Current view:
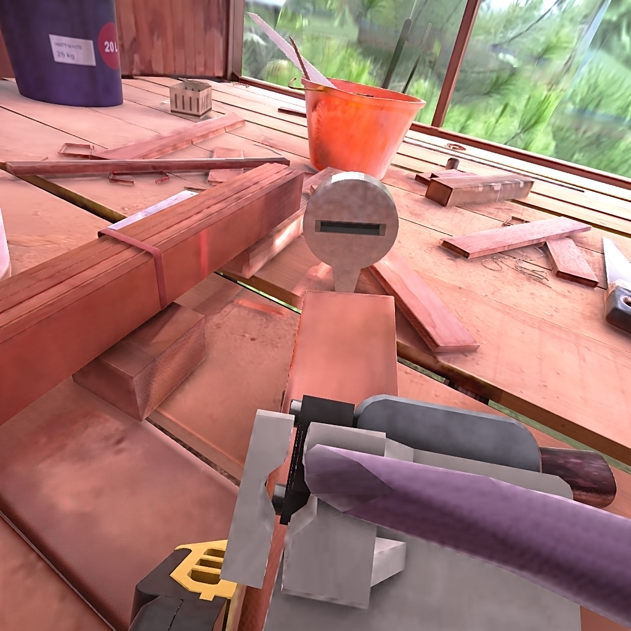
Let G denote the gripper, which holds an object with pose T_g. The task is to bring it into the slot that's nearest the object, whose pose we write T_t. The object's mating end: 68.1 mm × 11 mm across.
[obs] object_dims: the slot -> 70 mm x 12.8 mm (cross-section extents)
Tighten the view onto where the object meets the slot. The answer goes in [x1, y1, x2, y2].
[230, 160, 530, 460]
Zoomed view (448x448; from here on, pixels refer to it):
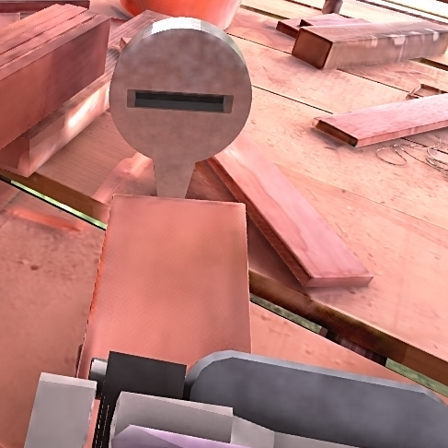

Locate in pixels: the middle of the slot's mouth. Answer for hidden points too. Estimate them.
[179, 101]

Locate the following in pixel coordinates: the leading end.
[178, 205]

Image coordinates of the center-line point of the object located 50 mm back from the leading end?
[174, 273]

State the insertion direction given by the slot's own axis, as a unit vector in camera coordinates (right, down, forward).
[0.08, -0.58, 0.81]

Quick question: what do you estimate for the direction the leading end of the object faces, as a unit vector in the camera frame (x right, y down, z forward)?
[0.10, -0.65, 0.75]

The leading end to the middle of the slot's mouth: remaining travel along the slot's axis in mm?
163 mm

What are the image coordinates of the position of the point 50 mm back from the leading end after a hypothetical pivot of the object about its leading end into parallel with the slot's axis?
[176, 266]

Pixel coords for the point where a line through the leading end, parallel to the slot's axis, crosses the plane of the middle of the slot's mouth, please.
[180, 88]

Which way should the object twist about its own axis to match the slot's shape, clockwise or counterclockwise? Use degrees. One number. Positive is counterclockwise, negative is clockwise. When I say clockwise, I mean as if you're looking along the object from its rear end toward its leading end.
0

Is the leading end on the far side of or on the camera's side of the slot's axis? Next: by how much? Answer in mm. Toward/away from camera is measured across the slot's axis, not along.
Camera's side, 10 mm

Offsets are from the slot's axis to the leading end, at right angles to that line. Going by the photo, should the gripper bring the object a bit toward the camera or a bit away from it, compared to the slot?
A bit away from the camera, 10 mm.

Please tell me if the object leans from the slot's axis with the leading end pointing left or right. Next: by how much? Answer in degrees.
Right, 1°

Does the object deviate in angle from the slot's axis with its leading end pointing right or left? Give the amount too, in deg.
Right, 1°

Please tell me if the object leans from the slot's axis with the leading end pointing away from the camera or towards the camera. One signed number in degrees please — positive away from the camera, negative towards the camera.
-5

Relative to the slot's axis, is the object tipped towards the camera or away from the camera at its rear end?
Away
